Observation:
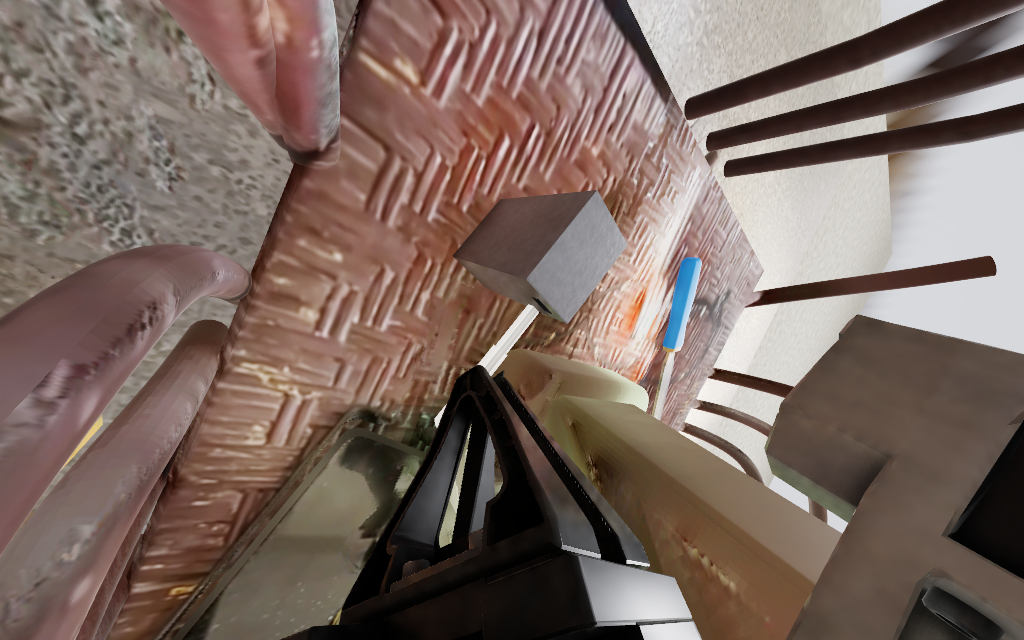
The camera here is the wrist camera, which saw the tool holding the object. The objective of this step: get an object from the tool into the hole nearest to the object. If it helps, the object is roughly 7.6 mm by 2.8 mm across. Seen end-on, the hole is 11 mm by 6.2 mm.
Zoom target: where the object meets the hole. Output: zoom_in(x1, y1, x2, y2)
zoom_in(490, 270, 590, 370)
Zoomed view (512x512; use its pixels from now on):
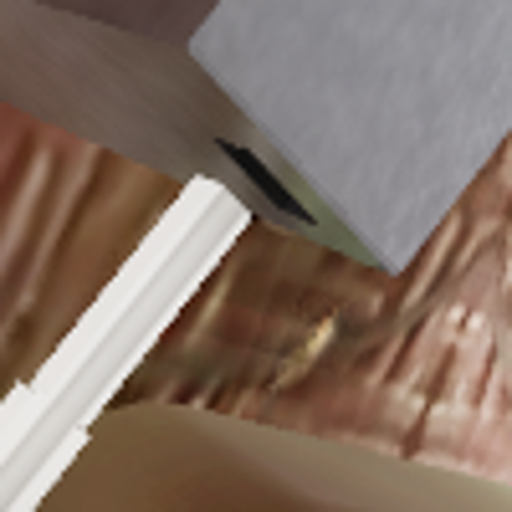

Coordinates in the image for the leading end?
(226, 194)

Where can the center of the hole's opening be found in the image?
(265, 181)

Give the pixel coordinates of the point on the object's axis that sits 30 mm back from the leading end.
(11, 464)

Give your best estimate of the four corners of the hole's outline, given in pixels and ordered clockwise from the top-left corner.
(208, 134), (250, 150), (323, 228), (279, 210)

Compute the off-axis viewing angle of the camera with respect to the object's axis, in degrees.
80 degrees

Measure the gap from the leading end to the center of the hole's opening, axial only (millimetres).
1.8 mm

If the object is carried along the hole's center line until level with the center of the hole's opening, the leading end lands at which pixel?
(238, 178)

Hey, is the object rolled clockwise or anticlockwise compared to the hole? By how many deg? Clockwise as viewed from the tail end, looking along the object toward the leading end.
Unclear from this view: somewhere between 15 degrees clockwise and 13 degrees anticlockwise. I'd look again from closer, or from another side.

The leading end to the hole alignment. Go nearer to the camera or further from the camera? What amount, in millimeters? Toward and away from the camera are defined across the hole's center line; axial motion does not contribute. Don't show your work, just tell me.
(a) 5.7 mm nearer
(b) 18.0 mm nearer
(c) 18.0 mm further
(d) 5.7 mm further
a

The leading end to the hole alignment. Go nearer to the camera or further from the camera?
nearer
